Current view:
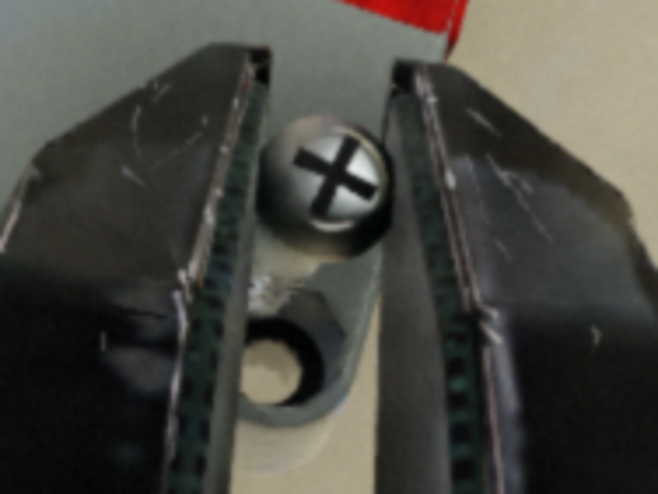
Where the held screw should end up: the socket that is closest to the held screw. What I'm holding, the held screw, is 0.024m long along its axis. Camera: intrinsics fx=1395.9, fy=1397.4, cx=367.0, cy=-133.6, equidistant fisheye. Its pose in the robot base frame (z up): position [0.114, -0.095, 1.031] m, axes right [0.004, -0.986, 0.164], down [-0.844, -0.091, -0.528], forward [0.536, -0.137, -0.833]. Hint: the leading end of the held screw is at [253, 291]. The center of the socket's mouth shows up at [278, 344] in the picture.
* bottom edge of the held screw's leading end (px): [252, 324]
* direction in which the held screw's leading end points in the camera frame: [-0.23, 0.50, 0.83]
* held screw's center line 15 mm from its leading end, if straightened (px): [279, 220]
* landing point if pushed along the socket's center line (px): [251, 297]

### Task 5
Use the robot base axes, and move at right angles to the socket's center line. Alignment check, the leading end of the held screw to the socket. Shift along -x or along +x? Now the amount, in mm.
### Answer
3.0 mm -x

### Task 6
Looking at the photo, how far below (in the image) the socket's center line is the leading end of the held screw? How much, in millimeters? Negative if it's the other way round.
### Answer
-3.0

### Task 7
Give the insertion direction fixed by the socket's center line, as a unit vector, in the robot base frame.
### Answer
[0.00, 0.00, -1.00]

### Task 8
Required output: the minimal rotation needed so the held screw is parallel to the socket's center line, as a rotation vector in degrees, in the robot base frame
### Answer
[-4, 1, 0]

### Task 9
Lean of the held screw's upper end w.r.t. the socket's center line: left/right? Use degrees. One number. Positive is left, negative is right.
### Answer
-4

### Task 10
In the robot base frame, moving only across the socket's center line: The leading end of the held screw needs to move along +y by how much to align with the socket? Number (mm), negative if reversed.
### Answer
-1.8

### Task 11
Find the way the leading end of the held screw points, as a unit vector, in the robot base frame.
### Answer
[0.02, 0.07, -1.00]

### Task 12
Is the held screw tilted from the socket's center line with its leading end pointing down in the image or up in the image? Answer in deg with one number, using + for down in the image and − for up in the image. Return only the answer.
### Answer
-1
